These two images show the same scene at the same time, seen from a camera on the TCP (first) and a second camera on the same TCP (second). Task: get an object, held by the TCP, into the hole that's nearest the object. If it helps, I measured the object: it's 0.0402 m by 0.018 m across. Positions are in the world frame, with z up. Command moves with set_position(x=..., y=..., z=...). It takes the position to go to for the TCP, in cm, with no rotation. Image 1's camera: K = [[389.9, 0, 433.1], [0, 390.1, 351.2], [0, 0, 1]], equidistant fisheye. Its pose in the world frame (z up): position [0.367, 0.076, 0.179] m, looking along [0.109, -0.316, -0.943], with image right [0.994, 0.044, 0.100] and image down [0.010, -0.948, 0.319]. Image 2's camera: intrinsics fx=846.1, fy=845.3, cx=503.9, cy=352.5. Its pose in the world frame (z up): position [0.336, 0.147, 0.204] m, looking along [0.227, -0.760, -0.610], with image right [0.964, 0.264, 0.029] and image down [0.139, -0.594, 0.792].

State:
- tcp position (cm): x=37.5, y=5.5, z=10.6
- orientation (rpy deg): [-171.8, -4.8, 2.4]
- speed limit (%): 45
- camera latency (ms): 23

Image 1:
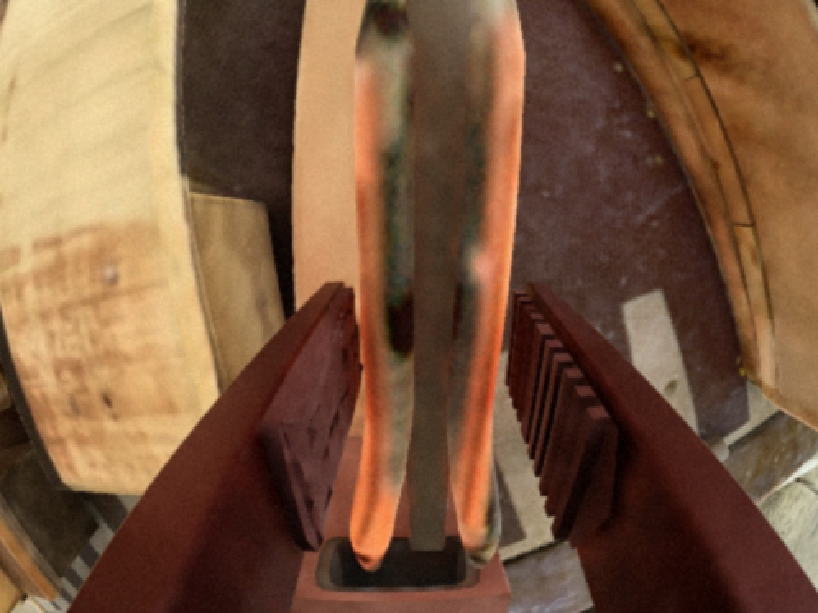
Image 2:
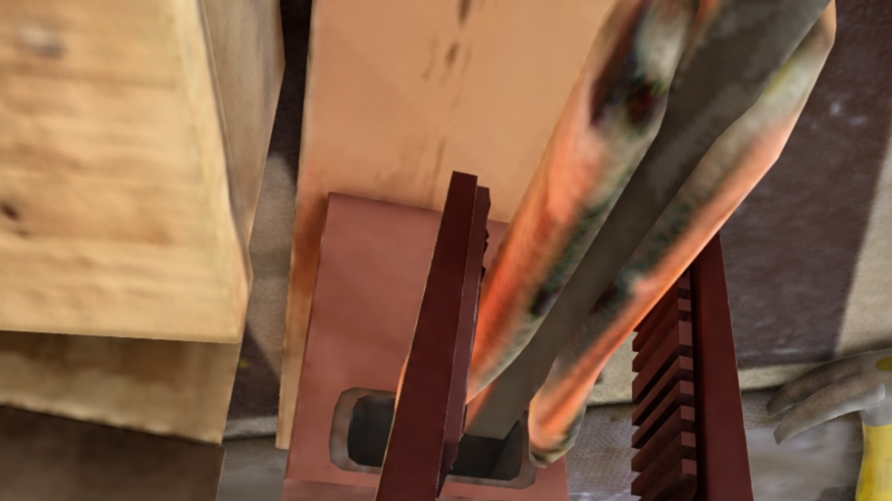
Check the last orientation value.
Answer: [-171.8, -4.8, 2.4]
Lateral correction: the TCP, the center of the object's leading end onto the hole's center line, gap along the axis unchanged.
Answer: set_position(x=36.7, y=5.5, z=10.8)
